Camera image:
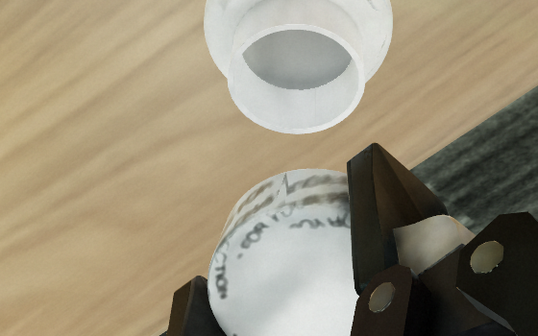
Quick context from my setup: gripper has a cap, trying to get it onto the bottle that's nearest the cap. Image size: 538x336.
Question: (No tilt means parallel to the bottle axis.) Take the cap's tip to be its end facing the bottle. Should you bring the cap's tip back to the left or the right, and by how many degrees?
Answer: The left, 6°
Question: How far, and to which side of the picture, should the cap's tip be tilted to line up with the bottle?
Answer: 6° to the left
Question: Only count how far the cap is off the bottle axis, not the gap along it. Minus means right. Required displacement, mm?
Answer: 5.4 mm
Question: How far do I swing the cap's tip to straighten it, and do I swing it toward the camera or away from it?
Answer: 12°, toward the camera
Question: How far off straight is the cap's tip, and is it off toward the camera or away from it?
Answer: 12°, away from the camera
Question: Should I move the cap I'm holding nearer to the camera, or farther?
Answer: I should move it nearer.
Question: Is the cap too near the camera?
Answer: No
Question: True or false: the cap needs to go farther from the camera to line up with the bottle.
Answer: False
